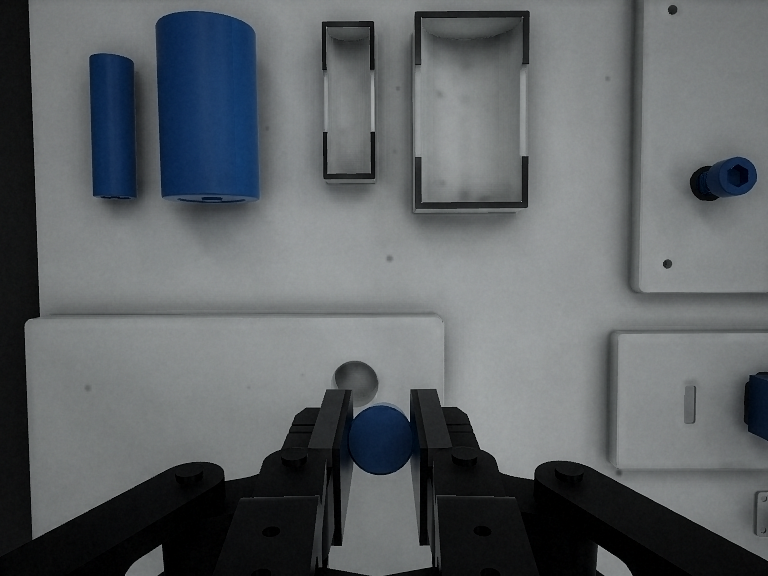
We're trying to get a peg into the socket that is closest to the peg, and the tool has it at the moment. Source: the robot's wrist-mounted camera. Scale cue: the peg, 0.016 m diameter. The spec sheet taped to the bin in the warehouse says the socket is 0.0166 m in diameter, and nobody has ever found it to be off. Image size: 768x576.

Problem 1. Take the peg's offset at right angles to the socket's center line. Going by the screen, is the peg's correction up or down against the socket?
The correction is up on the screen.
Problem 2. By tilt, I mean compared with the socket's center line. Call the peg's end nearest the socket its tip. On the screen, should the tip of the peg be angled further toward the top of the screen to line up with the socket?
Yes
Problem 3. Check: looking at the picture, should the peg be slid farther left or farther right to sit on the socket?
Farther left
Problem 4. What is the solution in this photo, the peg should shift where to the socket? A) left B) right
A
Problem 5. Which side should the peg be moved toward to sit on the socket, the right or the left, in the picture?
left
